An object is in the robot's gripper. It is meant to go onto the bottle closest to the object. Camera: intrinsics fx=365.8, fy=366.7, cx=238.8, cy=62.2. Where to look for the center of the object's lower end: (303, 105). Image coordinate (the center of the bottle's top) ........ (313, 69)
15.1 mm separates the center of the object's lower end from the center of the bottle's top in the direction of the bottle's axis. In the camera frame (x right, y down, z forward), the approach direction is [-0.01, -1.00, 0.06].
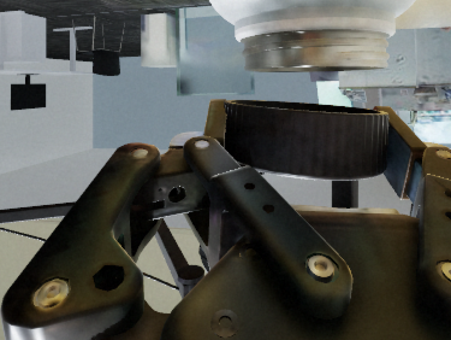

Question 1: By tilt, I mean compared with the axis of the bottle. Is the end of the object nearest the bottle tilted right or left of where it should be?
right

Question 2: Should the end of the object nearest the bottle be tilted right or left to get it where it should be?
left

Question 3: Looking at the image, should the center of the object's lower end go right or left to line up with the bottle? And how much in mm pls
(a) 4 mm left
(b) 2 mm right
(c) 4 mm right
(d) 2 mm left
c

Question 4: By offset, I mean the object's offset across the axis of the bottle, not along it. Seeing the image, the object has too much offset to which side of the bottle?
The left

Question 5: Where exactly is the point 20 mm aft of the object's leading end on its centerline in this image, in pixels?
(300, 153)

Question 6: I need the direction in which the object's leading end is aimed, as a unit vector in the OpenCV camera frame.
[0.07, -1.00, 0.05]

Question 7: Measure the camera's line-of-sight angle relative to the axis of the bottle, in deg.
88

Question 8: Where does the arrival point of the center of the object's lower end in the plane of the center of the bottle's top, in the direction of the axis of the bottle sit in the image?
(302, 70)
